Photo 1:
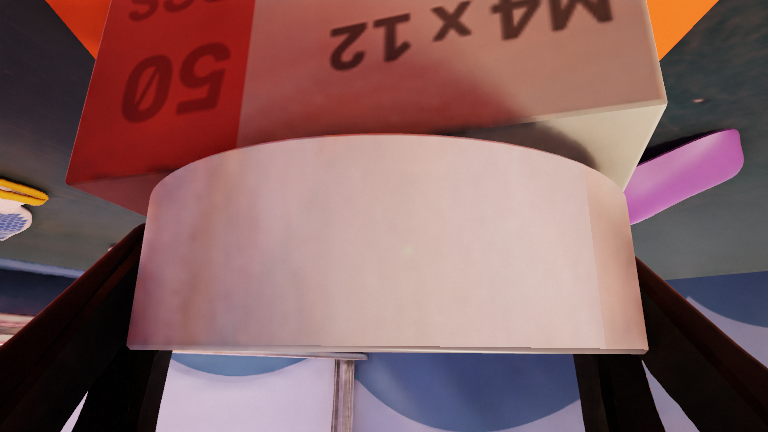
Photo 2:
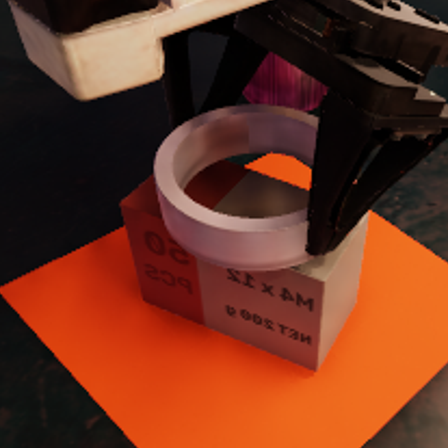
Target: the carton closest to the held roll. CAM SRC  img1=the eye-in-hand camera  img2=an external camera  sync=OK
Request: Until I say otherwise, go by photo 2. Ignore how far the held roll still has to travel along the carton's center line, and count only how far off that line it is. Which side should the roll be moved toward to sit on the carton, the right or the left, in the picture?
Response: left
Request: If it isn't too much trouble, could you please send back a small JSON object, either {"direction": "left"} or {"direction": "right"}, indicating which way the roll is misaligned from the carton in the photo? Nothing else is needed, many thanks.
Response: {"direction": "right"}
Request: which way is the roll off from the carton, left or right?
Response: right
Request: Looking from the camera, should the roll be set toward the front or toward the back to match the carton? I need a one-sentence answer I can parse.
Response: It should be set toward the back.
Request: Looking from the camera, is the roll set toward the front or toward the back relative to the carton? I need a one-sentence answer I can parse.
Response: It is set toward the front.
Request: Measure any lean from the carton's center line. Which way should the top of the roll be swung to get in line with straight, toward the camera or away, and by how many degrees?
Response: Away from the camera, 2°
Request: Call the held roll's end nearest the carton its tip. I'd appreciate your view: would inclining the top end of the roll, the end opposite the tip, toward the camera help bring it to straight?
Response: No
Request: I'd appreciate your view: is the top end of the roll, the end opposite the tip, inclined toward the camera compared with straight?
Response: Yes
